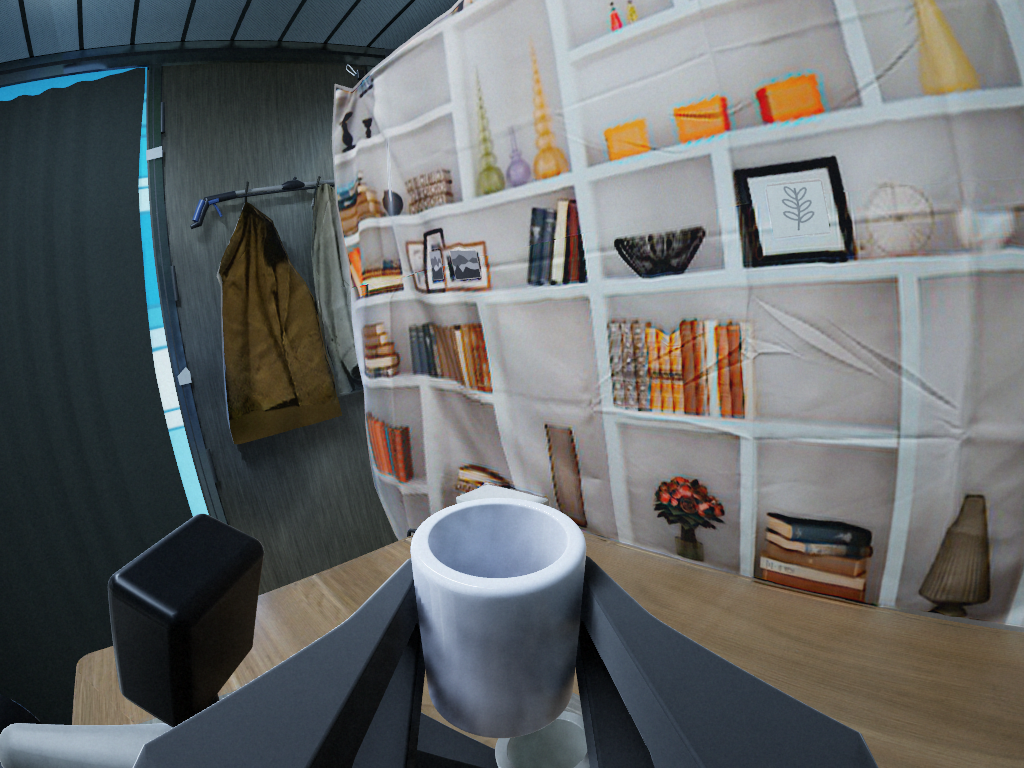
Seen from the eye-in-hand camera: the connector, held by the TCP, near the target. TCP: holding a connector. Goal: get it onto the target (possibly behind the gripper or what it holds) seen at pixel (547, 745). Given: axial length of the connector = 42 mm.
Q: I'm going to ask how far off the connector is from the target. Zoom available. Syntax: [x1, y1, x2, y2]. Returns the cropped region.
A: [260, 348, 680, 768]
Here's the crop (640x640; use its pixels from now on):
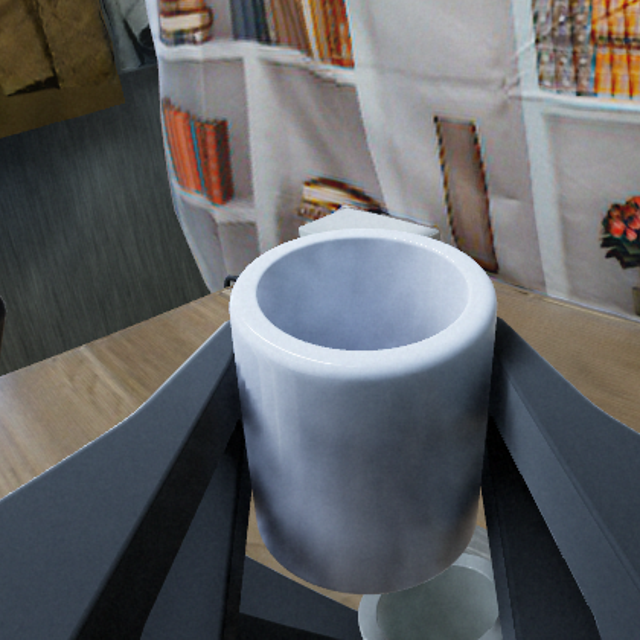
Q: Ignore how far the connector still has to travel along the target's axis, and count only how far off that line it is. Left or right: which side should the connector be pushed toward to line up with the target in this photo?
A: right
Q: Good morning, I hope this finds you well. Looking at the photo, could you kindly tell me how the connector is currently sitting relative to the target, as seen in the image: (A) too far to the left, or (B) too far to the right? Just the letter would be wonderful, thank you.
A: A
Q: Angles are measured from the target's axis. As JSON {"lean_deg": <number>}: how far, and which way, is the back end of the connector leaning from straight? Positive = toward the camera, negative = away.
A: {"lean_deg": 7}
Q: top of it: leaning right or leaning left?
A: right
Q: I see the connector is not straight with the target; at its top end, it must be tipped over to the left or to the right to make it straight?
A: It must be tipped to the left.
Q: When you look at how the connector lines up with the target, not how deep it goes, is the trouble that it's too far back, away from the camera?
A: Yes
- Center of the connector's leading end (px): (366, 513)
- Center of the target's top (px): (438, 605)
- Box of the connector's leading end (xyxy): [256, 441, 476, 597]
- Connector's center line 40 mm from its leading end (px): (363, 301)
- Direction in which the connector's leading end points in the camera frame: [0.00, 0.96, 0.27]
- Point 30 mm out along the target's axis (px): (413, 471)
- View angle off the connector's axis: 41°
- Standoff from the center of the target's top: 19 mm
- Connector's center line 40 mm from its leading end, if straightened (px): (317, 287)
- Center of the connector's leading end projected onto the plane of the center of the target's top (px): (385, 592)
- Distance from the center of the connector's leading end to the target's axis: 10 mm
